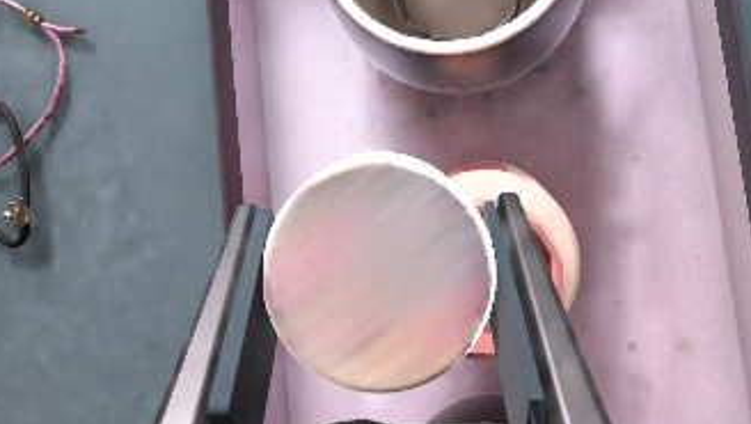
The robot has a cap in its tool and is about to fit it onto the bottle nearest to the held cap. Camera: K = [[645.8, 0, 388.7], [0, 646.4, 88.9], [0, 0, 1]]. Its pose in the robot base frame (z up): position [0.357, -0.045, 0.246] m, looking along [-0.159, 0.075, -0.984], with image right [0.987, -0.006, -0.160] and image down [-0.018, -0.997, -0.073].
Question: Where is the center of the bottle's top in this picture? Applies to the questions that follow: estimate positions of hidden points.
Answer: (486, 282)
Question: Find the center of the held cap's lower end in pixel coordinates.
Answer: (380, 253)
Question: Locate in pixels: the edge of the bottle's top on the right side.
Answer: (566, 285)
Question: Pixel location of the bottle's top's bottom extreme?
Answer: (487, 361)
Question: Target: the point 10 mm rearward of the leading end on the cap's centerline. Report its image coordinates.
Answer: (379, 264)
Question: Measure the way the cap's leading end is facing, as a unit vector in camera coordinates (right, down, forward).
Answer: [0.00, 0.05, 1.00]
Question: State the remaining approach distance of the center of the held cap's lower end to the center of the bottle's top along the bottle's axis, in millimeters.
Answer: Can't tell exactly from nearly end-on: roughly 9 to 26 mm. A side view would settle it.
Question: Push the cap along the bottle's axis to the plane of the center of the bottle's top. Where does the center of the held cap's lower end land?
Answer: (395, 237)
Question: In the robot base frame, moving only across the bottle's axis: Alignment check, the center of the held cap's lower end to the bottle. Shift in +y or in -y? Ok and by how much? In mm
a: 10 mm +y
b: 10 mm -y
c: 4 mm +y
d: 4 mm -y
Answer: b
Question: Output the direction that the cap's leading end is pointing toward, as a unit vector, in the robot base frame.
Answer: [-0.16, 0.02, -0.99]
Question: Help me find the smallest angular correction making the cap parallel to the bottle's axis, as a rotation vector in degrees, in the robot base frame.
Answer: [-1, -9, 0]
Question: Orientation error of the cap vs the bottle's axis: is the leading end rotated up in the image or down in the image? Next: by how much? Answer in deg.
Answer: 1° up
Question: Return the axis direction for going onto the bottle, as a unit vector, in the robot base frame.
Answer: [0.00, 0.00, -1.00]
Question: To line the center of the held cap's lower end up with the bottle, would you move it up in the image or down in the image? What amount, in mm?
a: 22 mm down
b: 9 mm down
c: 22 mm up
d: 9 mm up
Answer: b
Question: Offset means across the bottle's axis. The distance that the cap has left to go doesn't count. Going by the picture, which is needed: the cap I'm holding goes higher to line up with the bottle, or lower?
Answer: lower
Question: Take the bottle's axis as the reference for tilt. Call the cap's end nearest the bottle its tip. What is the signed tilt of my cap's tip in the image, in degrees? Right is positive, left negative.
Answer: -9°
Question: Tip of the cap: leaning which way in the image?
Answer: Left
